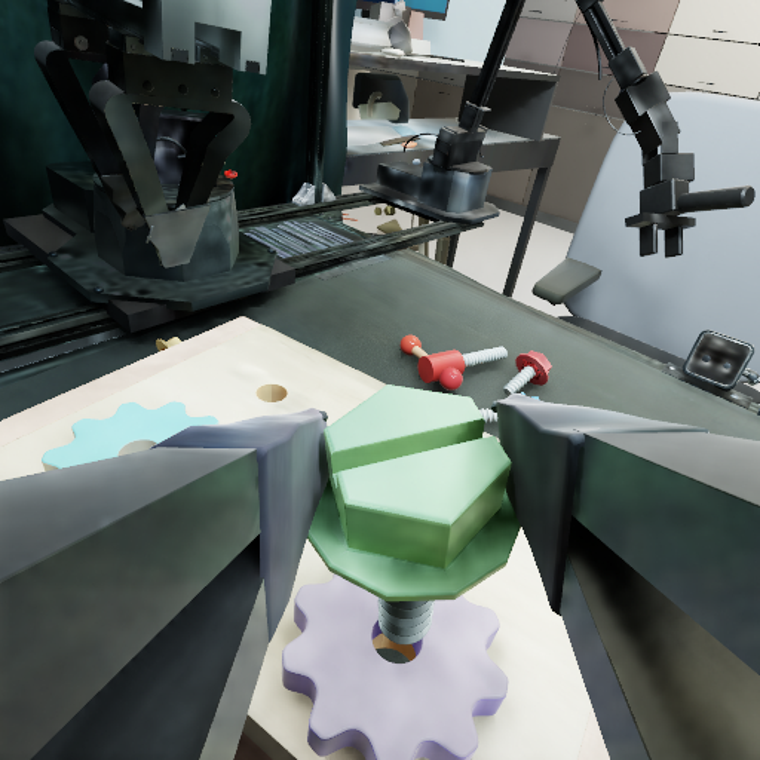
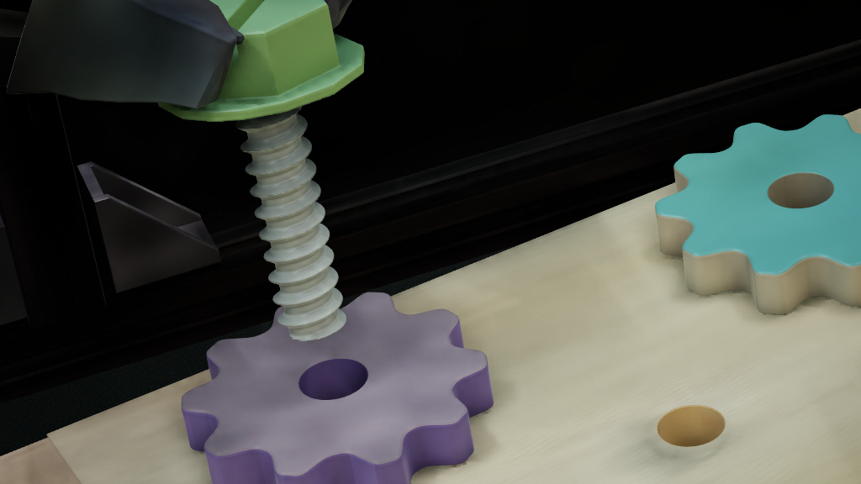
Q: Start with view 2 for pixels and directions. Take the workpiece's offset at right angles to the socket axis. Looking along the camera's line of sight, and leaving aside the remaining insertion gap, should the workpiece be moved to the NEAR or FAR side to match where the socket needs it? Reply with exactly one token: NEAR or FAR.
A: NEAR
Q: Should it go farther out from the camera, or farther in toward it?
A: Farther in toward the camera, 1.3 mm.
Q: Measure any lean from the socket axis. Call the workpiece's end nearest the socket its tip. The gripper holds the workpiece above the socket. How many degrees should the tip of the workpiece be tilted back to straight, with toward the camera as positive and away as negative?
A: -10°
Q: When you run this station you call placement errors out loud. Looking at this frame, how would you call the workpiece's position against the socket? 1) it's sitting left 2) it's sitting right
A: 1
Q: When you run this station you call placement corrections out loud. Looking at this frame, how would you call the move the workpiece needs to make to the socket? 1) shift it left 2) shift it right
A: 2
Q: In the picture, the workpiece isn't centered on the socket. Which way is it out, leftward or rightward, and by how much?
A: Leftward, 1.0 mm
